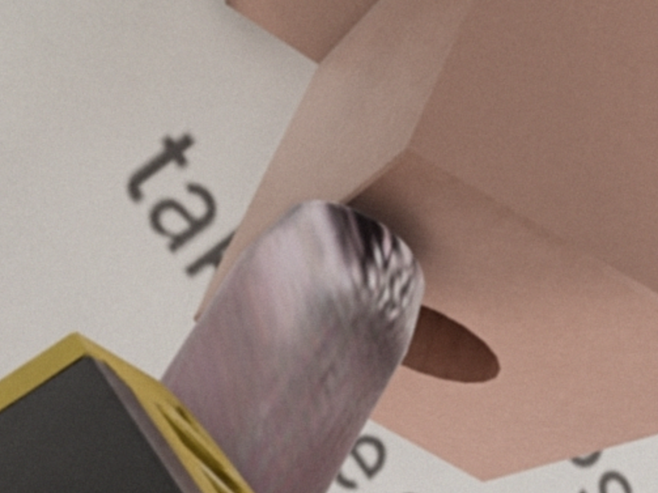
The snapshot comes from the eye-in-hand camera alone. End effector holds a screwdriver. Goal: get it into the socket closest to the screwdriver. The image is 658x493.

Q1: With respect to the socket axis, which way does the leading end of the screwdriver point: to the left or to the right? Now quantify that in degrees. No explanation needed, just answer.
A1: right, 5.8 degrees

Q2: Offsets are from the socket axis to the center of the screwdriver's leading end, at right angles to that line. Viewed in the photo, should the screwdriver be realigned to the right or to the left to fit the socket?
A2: Right

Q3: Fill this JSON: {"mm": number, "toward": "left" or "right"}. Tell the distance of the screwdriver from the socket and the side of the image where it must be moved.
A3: {"mm": 9, "toward": "right"}

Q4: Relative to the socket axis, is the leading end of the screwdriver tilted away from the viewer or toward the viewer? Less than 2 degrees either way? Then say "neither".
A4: away

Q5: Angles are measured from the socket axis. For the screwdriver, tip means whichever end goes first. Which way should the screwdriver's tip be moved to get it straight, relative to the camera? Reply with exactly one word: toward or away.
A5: toward

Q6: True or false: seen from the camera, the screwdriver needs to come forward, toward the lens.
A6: False

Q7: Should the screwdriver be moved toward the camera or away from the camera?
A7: away from the camera
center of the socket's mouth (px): (414, 337)
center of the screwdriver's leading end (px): (361, 240)
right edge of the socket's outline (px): (498, 375)
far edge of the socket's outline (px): (400, 365)
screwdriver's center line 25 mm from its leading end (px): (240, 439)
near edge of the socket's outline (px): (430, 307)
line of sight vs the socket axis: 69.0 degrees
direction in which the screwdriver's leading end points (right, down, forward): [0.49, -0.73, 0.47]
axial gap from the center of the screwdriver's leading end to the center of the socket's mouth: 1 mm
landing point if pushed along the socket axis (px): (364, 233)
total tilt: 7.4 degrees
